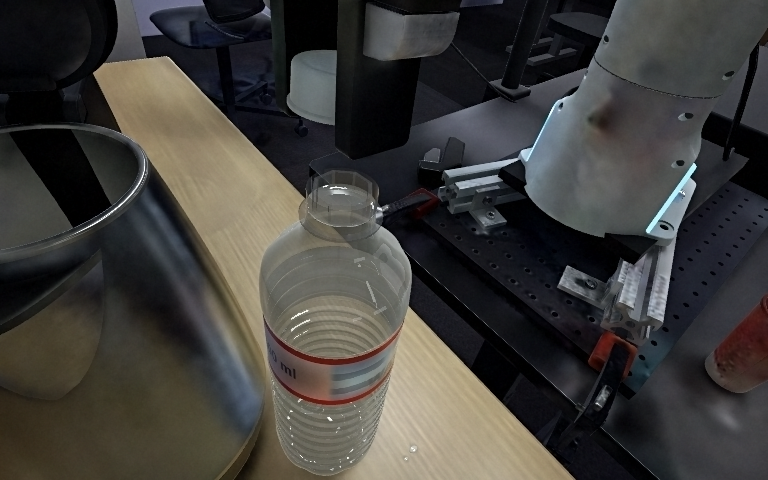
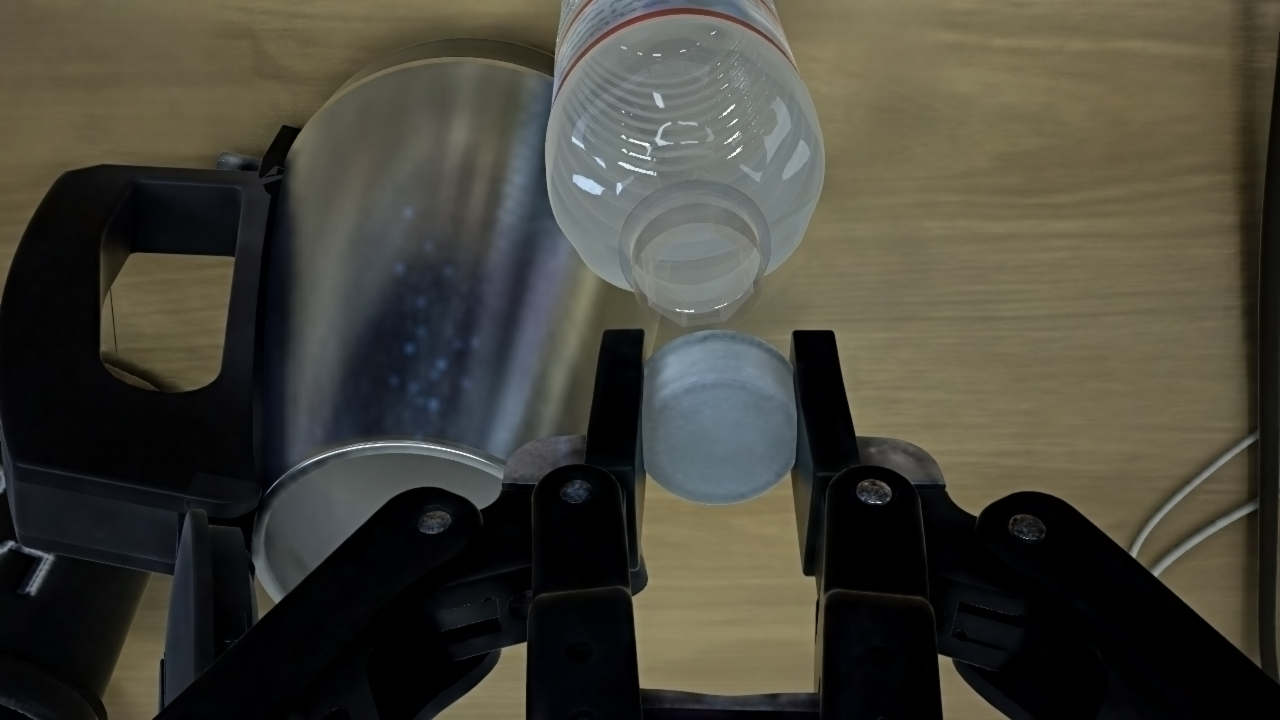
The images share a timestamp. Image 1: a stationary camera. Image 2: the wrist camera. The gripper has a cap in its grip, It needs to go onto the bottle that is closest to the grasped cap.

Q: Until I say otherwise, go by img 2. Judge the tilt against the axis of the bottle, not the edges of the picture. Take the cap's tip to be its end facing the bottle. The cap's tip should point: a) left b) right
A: a
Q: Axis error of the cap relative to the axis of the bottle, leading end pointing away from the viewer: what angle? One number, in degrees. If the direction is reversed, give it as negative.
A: +4
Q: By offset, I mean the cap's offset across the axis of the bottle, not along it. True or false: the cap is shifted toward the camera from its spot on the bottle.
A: False
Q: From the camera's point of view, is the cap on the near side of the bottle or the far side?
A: The far side.
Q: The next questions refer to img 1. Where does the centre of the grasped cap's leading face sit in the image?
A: [337, 106]
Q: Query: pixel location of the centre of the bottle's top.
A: [342, 187]
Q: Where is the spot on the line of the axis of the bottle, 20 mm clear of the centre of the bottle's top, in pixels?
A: [346, 135]
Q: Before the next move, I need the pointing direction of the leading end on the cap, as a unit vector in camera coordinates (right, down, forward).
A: [-0.13, 0.79, 0.60]
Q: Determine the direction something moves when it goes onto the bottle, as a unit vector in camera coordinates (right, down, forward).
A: [-0.12, 0.73, 0.67]
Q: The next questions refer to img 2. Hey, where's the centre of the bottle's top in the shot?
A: [698, 281]
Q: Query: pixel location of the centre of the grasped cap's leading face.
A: [716, 401]
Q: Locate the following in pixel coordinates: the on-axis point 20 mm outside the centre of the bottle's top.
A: [706, 343]
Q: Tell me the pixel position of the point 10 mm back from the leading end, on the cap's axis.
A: [717, 437]
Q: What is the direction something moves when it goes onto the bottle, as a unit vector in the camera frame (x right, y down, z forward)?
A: [-0.02, -0.60, 0.80]
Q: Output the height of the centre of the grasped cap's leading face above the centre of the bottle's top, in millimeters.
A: 30.9
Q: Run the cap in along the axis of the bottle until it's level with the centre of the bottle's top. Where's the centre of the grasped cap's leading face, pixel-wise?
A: [702, 300]
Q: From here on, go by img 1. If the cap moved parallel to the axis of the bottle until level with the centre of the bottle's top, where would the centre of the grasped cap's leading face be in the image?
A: [333, 192]
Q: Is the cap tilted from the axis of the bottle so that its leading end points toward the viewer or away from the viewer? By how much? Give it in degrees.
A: 5 degrees toward
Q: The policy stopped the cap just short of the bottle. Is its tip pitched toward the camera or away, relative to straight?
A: Its tip is pitched toward the camera.
